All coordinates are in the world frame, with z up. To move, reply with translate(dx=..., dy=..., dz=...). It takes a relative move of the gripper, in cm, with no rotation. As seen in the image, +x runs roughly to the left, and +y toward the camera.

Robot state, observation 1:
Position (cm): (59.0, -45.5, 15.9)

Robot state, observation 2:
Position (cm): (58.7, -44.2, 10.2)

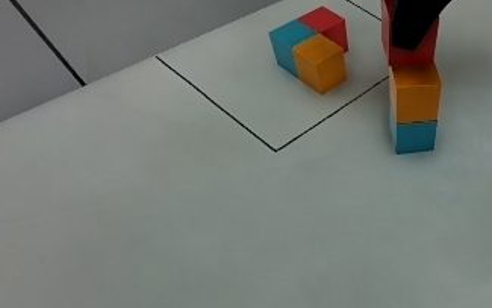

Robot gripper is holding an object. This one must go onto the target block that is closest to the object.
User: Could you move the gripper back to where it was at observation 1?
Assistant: translate(dx=0.3, dy=-1.3, dz=5.7)

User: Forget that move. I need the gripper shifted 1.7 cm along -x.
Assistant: translate(dx=-1.7, dy=0.0, dz=0.0)
